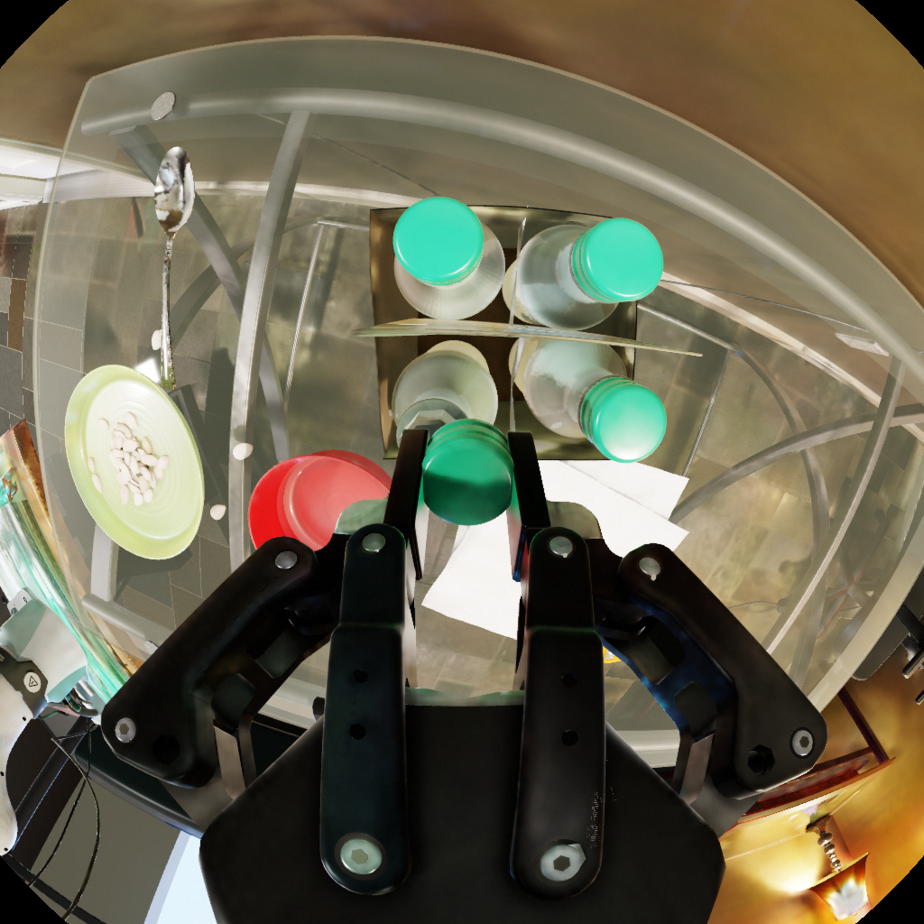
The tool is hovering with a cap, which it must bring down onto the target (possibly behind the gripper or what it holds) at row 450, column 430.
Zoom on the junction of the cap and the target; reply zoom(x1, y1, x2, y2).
zoom(400, 350, 610, 560)
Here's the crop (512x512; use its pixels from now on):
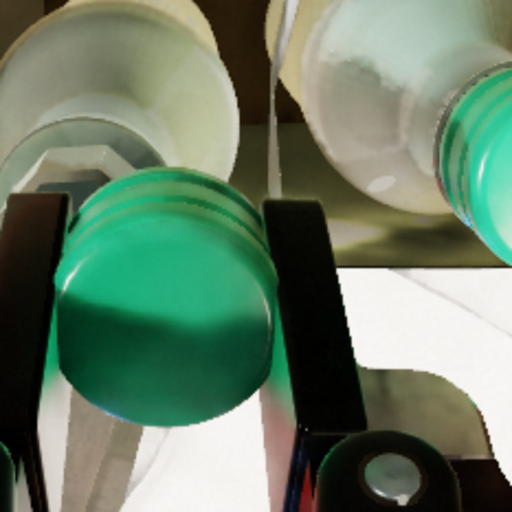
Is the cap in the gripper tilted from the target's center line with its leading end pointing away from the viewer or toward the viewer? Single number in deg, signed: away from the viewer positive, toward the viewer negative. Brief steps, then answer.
If it were straight, the cap would be seen about 20° from end-on
It's seen about 24° from end-on
Its back end leans 24 - 20 = 4° away from the viewer, so its leading end points toward the viewer
Final answer: -4
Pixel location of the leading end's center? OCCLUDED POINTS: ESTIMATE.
(168, 267)
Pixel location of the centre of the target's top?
(73, 244)
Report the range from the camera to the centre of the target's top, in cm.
12.7 cm
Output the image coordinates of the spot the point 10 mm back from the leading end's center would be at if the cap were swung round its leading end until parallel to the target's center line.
(167, 299)
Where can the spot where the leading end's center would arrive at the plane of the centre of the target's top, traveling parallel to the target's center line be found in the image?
(168, 248)
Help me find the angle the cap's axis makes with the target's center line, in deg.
4
